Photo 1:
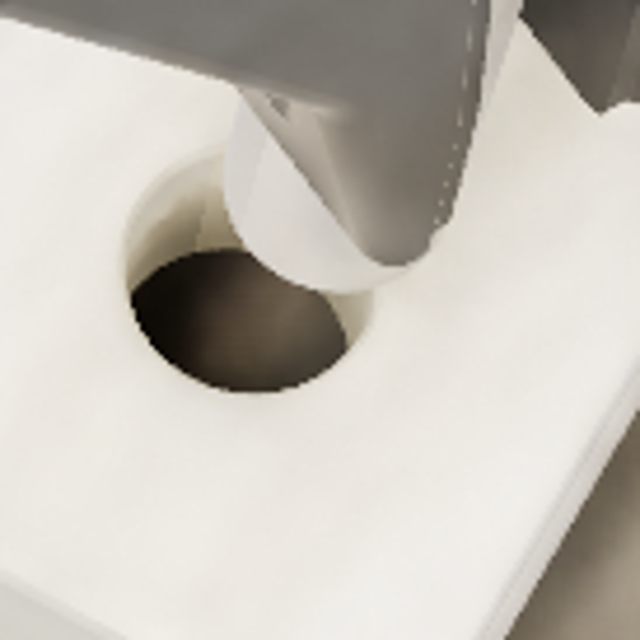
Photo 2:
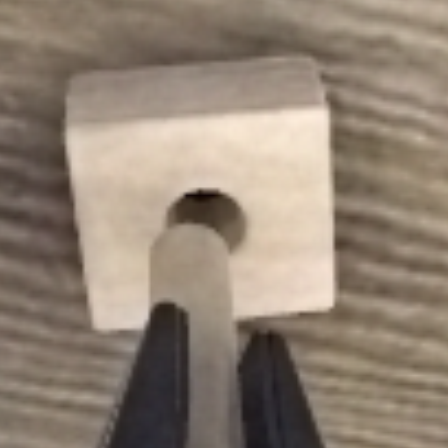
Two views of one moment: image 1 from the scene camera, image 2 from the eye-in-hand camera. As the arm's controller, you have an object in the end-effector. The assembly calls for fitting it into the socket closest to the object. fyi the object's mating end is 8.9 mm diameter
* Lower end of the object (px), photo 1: (338, 183)
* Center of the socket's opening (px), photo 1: (252, 266)
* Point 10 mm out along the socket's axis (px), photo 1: (270, 194)
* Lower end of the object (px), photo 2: (189, 254)
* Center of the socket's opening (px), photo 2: (205, 227)
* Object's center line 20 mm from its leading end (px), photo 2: (194, 363)
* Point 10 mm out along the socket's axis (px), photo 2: (209, 274)
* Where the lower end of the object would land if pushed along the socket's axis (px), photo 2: (186, 215)
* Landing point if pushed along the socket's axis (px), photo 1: (323, 244)

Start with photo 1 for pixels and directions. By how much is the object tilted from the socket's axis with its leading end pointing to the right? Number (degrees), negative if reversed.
-0.1

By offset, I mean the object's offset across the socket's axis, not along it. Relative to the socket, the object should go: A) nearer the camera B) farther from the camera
A

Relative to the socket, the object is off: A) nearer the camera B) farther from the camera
B
